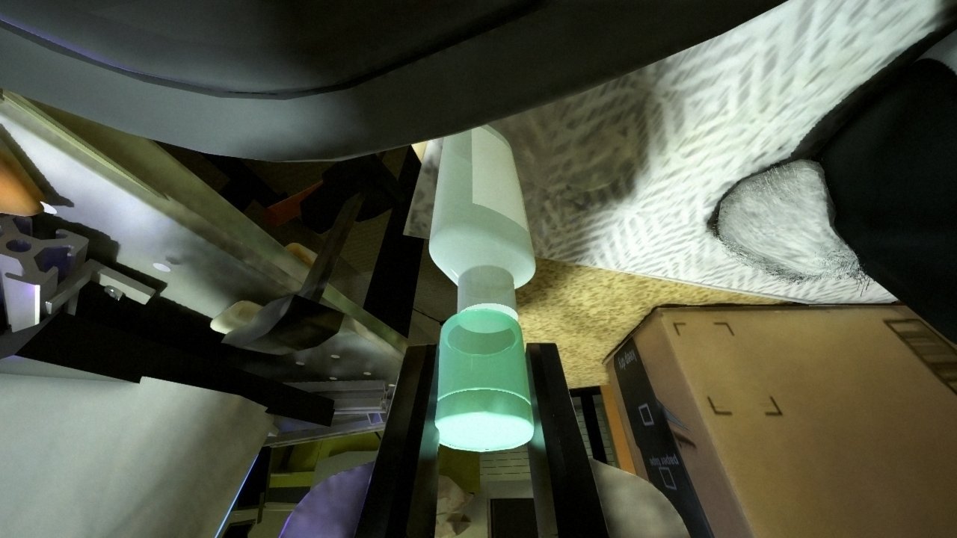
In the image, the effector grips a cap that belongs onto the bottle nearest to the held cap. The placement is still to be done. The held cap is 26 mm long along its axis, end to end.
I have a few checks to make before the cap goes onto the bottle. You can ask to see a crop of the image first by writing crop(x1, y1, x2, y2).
crop(360, 270, 580, 490)
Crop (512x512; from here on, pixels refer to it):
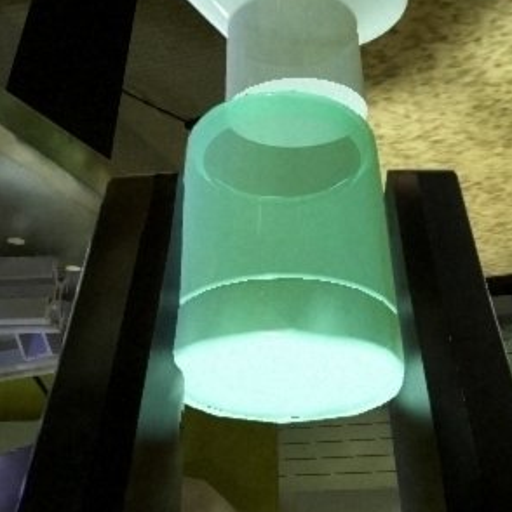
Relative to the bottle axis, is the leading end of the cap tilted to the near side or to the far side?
far side
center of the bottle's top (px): (295, 115)
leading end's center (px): (281, 149)
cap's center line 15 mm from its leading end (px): (283, 271)
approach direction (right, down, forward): [-0.02, -0.78, 0.63]
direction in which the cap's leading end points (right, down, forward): [0.00, -0.66, 0.75]
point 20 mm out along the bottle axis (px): (303, 285)
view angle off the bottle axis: 61 degrees
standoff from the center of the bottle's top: 4.4 mm
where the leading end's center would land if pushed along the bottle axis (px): (280, 117)
